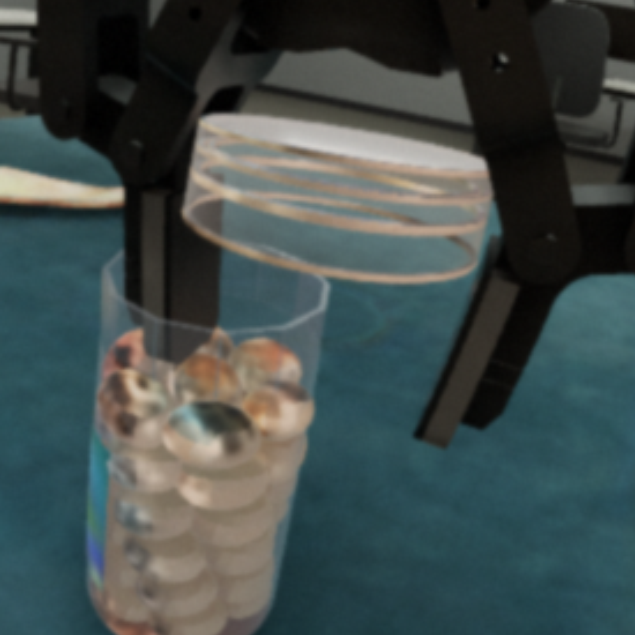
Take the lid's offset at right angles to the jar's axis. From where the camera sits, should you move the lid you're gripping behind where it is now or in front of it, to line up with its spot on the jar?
Behind
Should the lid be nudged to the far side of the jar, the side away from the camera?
Yes
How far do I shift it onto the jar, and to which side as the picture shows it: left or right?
21.1 mm to the left
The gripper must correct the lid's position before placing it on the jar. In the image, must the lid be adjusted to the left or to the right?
To the left
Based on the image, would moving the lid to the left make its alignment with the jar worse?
No
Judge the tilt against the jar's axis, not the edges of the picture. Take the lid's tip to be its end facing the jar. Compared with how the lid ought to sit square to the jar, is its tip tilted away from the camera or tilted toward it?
Toward it
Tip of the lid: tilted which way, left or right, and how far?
2° to the left
